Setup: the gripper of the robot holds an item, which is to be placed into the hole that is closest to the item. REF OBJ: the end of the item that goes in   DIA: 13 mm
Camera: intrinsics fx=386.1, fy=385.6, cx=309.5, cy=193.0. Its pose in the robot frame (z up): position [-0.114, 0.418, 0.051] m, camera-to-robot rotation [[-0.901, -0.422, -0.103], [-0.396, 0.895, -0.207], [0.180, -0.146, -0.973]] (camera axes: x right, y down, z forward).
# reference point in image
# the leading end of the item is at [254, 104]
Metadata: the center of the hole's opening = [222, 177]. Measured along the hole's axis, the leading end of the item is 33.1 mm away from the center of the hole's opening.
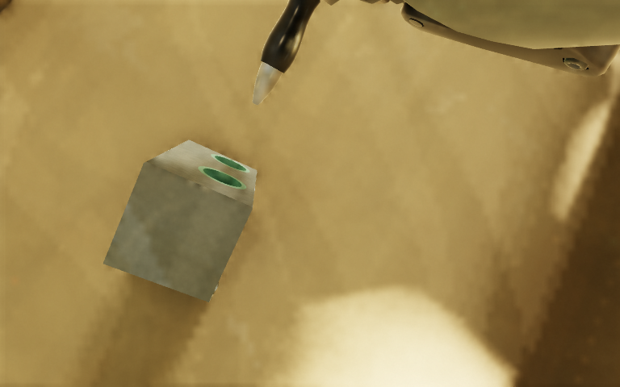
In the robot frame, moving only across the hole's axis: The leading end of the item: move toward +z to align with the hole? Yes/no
yes
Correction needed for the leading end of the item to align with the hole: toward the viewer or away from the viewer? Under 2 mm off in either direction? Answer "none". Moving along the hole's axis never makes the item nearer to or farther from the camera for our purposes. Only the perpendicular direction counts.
toward
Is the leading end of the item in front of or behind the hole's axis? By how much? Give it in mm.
behind, 6.5 mm
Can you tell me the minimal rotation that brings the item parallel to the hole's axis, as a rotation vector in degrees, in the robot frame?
[3, 1, 1]
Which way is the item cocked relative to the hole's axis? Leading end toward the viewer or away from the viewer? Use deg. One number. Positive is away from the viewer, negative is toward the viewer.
3
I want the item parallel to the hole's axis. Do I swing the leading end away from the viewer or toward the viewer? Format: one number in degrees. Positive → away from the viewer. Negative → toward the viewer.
-3
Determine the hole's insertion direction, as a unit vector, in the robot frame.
[0.00, 0.93, -0.37]
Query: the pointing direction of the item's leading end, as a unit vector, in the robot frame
[0.02, 0.91, -0.41]
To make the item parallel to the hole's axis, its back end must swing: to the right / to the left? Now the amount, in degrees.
left, 1°
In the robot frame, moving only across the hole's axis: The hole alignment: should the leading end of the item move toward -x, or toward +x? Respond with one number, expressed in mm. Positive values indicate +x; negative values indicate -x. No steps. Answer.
-0.9
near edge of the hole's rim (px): [220, 181]
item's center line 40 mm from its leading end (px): [297, 13]
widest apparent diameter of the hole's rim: 42 px
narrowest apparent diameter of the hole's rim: 9 px
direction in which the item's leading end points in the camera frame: [-0.46, 0.87, 0.20]
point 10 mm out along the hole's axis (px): [232, 156]
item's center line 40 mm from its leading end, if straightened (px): [295, 13]
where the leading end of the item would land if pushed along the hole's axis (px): [223, 174]
